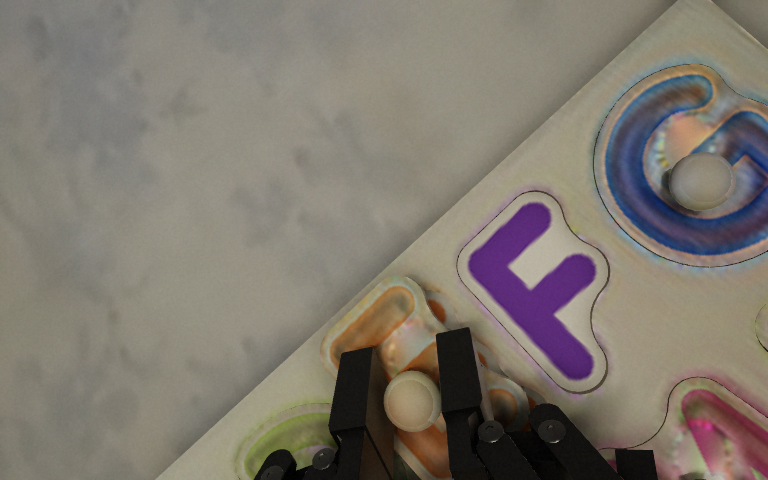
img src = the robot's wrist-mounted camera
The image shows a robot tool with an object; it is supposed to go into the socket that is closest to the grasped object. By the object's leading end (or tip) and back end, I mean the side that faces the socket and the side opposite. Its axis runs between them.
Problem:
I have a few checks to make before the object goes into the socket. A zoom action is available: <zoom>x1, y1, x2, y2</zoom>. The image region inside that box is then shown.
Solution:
<zoom>310, 90, 700, 480</zoom>
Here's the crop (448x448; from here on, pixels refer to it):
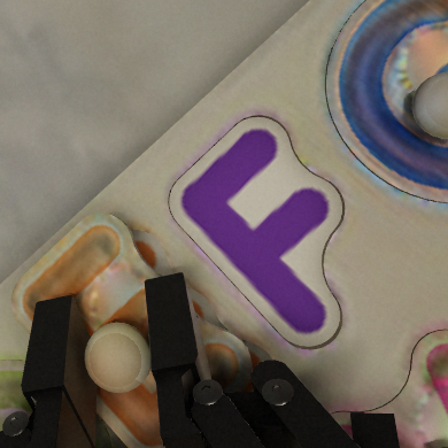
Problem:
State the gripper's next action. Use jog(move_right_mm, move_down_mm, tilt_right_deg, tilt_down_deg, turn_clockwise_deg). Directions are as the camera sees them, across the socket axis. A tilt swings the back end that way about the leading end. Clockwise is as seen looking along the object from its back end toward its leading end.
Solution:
jog(5.3, 4.0, 0, 3, 1)
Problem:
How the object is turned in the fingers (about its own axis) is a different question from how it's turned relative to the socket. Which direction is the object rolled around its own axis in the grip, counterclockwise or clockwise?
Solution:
counterclockwise
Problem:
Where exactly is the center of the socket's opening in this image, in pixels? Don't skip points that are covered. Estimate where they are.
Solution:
(158, 342)
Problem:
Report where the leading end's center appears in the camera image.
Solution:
(128, 330)
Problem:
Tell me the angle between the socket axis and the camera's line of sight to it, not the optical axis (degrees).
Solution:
14°
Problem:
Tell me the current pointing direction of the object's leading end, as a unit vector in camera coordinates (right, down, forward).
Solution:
[0.22, 0.11, 0.97]
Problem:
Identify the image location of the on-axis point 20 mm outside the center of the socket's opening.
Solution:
(146, 365)
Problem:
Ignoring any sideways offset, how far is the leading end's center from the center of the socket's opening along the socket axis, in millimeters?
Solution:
Can't tell exactly when looking along the axis: probably 4 to 19 mm. A look from the side would help.
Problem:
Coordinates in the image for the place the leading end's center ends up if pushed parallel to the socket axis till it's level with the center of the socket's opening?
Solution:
(133, 322)
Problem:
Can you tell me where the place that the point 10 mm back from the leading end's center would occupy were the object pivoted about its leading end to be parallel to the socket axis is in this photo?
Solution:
(119, 340)
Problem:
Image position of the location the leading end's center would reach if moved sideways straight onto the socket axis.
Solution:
(153, 351)
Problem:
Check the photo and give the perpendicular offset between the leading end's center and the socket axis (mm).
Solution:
6.6 mm
